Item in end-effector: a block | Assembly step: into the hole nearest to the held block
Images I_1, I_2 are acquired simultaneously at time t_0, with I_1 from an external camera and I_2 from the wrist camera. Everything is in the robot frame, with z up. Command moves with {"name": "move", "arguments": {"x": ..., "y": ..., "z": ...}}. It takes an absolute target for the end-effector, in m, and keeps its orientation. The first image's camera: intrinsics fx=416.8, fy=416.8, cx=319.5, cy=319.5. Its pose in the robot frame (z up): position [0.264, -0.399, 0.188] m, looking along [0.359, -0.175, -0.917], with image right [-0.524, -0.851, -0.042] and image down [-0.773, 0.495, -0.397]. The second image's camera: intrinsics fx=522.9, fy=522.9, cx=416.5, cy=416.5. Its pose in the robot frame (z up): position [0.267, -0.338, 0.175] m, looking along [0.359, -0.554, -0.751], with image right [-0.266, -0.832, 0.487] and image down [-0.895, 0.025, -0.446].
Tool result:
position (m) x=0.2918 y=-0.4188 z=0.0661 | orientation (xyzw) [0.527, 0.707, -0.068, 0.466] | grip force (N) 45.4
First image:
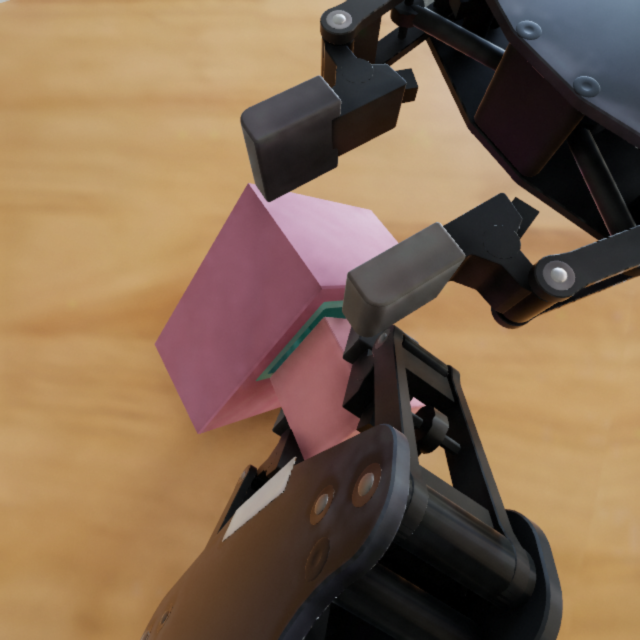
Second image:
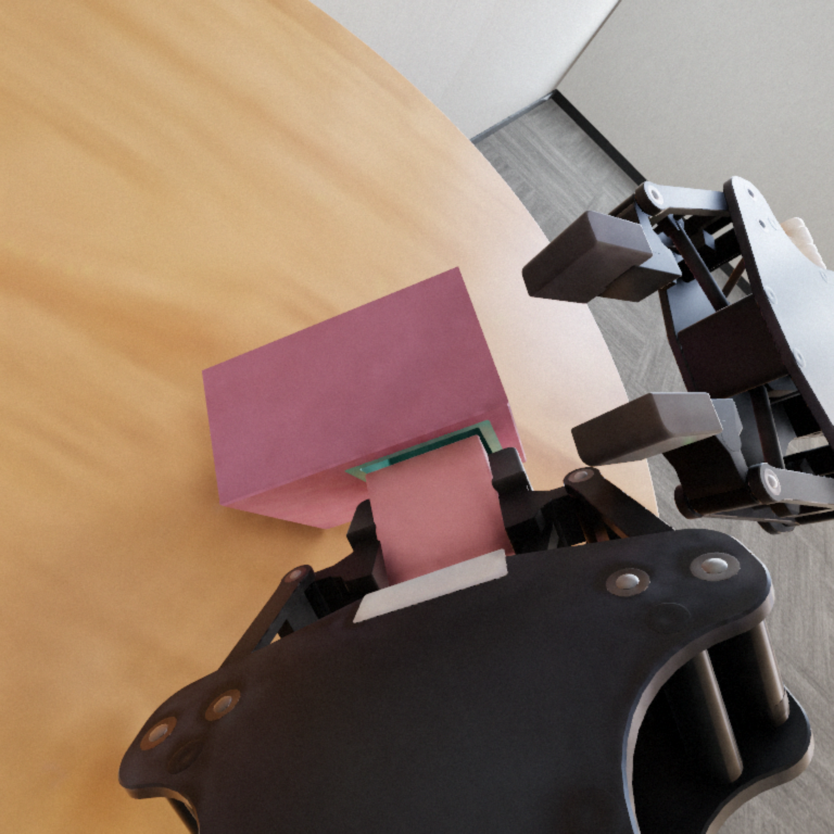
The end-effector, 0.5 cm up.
{"name": "move", "arguments": {"x": 0.2918, "y": -0.4188, "z": 0.0711}}
